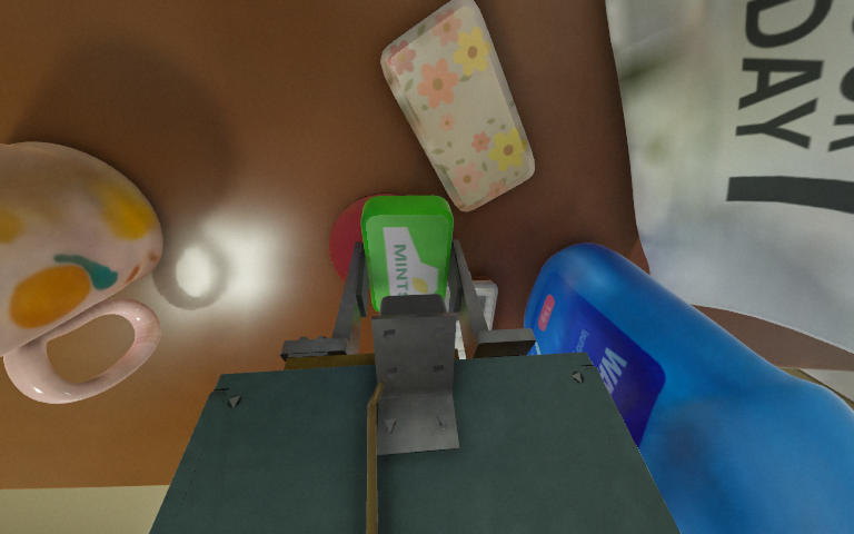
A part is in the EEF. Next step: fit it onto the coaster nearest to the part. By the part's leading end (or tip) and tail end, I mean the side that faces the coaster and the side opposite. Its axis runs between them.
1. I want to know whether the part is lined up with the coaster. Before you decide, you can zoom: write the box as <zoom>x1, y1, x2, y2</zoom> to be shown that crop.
<zoom>280, 70, 550, 340</zoom>
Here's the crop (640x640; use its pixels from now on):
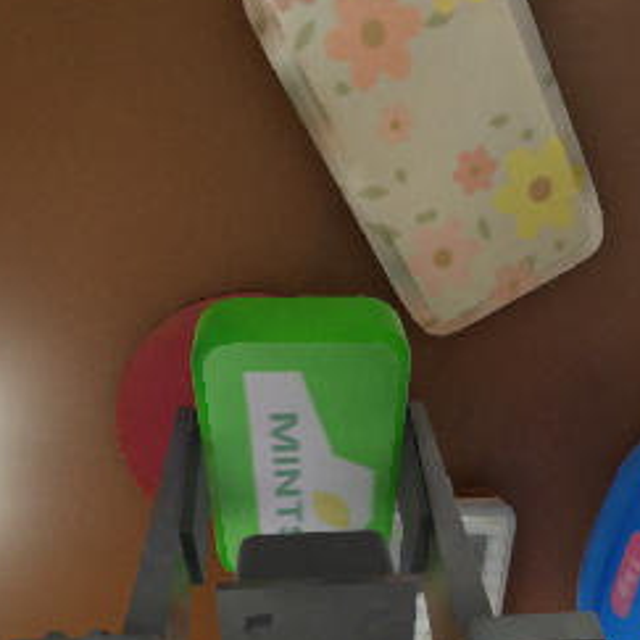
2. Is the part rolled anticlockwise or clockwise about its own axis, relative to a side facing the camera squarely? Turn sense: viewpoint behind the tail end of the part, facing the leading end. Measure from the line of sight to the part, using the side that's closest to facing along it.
clockwise
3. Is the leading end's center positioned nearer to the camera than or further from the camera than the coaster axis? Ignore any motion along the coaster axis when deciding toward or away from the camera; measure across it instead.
nearer
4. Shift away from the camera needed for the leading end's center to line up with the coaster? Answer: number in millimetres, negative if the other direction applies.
12
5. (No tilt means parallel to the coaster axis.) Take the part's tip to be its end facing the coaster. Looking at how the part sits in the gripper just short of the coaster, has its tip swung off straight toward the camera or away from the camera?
Its tip has swung 13° toward the camera.
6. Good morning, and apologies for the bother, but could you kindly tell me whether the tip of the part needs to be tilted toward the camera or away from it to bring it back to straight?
Away
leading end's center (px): (301, 429)
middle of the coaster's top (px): (257, 430)
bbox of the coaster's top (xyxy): [114, 291, 393, 545]
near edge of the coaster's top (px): (255, 290)
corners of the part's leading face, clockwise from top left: (195, 295), (400, 293), (379, 527), (225, 534)
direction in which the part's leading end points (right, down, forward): [-0.09, -0.64, 0.77]
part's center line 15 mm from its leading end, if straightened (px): (303, 452)
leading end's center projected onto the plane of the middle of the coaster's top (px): (299, 396)
